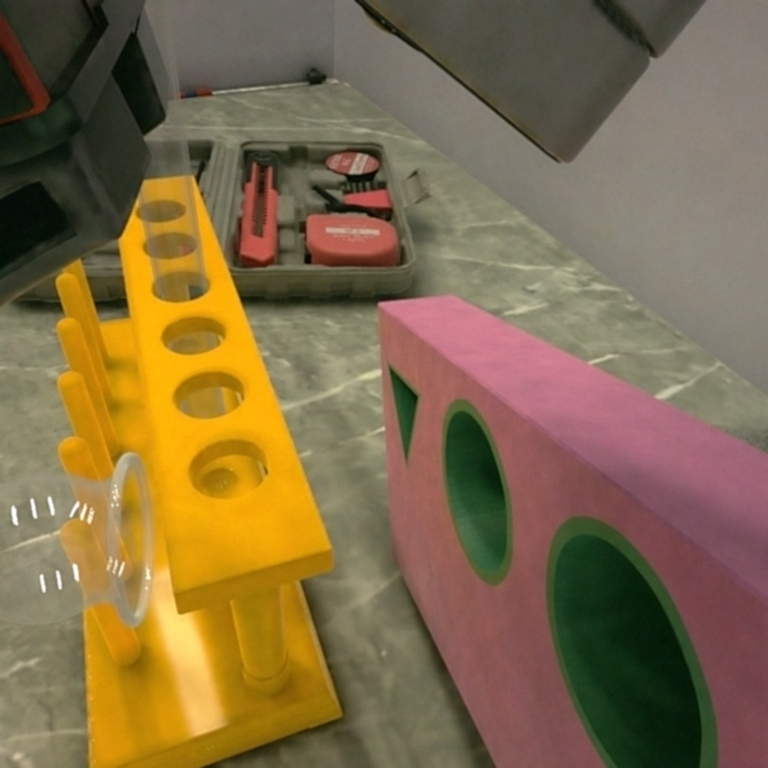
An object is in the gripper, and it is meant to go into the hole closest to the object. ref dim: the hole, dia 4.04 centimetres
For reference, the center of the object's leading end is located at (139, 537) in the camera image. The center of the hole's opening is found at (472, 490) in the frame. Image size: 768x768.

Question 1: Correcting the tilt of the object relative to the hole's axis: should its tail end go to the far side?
No

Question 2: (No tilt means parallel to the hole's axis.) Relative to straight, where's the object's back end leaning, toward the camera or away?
It's leaning away from the camera.

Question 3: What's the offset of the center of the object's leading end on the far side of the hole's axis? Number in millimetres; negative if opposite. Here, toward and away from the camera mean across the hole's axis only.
-5.0

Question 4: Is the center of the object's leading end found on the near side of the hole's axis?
Yes

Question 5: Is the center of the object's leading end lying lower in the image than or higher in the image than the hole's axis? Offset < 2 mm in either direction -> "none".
Higher

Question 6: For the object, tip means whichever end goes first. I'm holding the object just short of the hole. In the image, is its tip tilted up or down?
Down

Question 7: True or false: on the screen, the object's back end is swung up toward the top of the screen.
True
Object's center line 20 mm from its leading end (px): (39, 546)
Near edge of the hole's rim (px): (502, 486)
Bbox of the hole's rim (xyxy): [445, 410, 507, 573]
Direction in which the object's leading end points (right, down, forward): [0.98, -0.06, 0.17]
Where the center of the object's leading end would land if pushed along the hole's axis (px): (477, 477)
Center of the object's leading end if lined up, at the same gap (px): (144, 549)
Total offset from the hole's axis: 5.7 mm
